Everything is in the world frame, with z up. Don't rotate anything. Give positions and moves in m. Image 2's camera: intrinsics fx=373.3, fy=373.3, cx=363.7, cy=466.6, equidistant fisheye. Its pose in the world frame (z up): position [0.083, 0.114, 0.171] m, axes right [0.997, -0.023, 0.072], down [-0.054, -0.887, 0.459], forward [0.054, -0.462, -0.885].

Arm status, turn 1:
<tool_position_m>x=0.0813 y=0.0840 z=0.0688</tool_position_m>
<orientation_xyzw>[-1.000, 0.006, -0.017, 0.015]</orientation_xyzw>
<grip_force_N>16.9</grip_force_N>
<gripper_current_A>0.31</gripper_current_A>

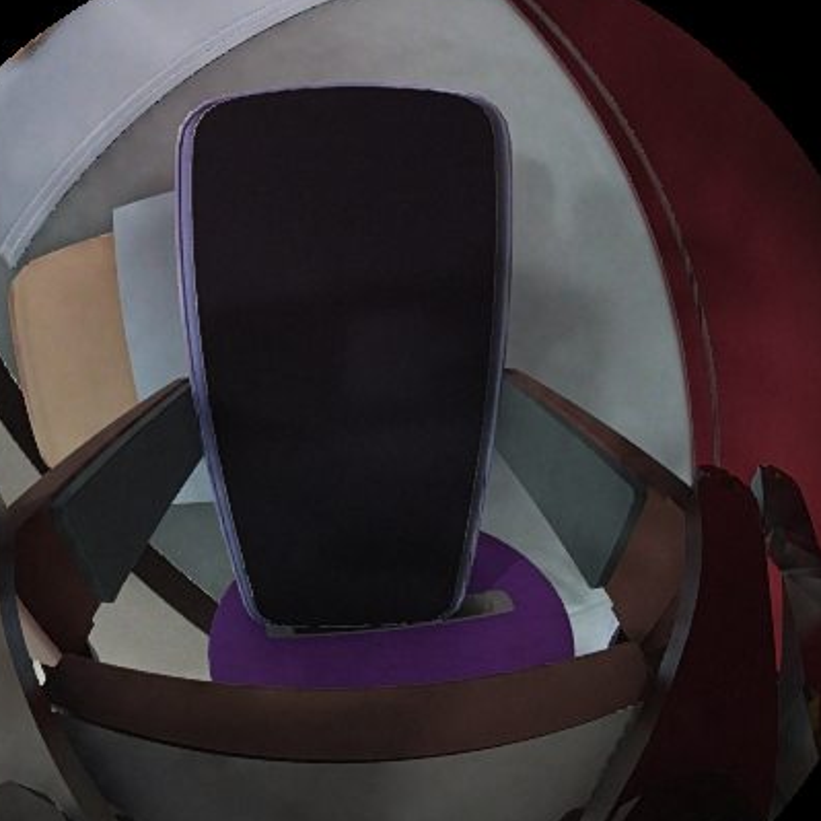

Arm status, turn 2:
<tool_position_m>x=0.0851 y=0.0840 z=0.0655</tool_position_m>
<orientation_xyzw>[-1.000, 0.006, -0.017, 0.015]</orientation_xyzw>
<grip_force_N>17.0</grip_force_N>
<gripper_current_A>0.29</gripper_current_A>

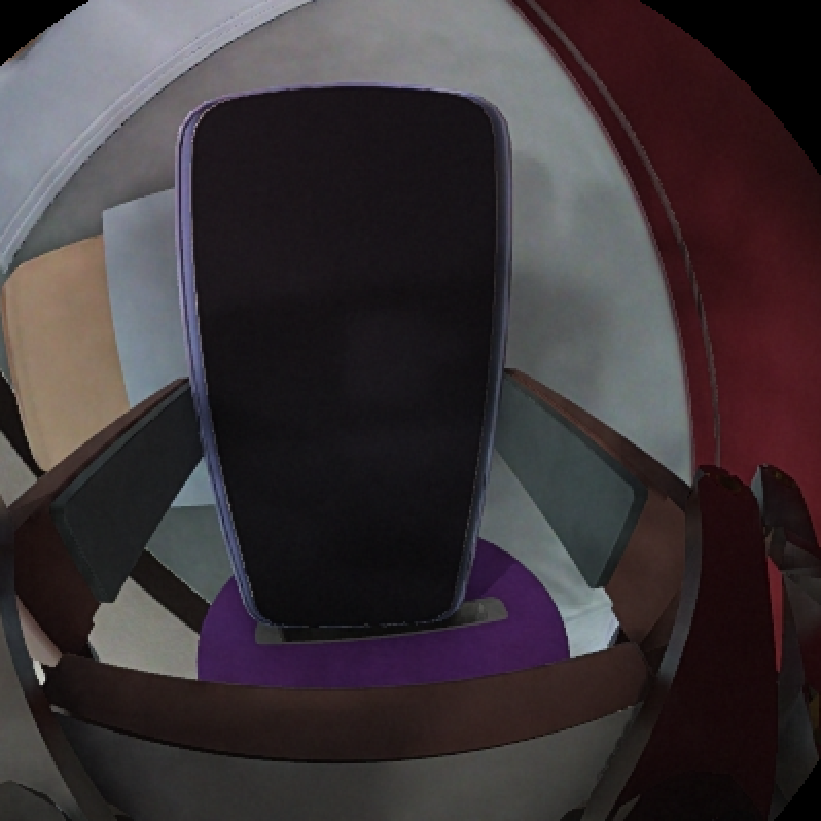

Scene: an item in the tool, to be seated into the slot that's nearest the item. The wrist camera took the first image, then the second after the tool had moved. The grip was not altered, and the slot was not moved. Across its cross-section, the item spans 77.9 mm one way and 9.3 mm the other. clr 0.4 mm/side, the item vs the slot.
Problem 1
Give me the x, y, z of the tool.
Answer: x=0.0851 y=0.0840 z=0.0655
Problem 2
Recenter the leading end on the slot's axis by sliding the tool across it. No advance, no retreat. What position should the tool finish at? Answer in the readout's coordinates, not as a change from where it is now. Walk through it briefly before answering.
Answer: Now at x=0.0851 y=0.0840 z=0.0655
Move by x=0.0106 y=0.0000 z=0.0027
x: 0.0851 + 0.0106 = 0.0957
y: 0.0840 + 0.0000 = 0.0840
z: 0.0655 + 0.0027 = 0.0682
Answer: x=0.0957 y=0.0840 z=0.0682
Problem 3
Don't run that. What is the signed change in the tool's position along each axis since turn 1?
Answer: x=0.0038 y=0.0000 z=-0.0033
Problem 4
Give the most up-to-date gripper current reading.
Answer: 0.29 A
